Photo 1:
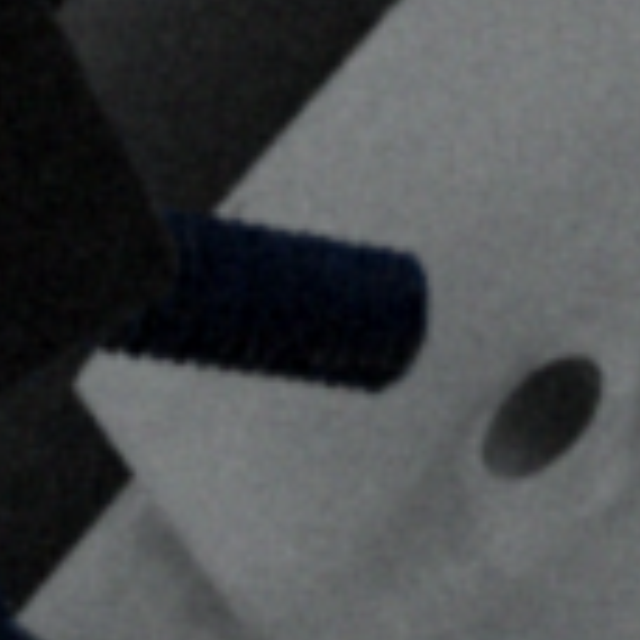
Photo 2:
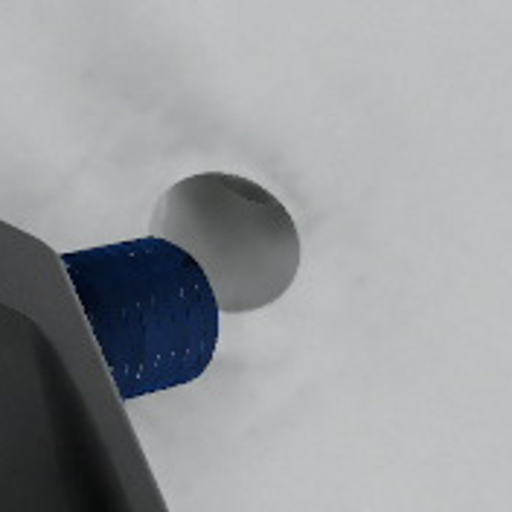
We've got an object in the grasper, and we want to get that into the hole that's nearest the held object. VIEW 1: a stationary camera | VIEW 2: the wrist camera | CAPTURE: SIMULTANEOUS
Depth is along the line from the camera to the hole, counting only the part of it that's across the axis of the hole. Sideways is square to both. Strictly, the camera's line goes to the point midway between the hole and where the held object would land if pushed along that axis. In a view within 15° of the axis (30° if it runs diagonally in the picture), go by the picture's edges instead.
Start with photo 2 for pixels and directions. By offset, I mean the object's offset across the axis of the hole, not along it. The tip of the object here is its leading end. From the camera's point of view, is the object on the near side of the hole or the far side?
The near side.

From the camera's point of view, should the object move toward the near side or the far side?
Toward the far side.

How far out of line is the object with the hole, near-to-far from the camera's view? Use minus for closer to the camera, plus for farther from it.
-1.1 mm

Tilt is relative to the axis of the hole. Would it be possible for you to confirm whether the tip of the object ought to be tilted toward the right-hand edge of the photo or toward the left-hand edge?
It ought to be tilted toward the left-hand edge.

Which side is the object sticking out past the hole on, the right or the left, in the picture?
left

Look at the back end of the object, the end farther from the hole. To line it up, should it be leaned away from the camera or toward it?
Away

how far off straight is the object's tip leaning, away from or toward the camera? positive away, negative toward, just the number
+7°
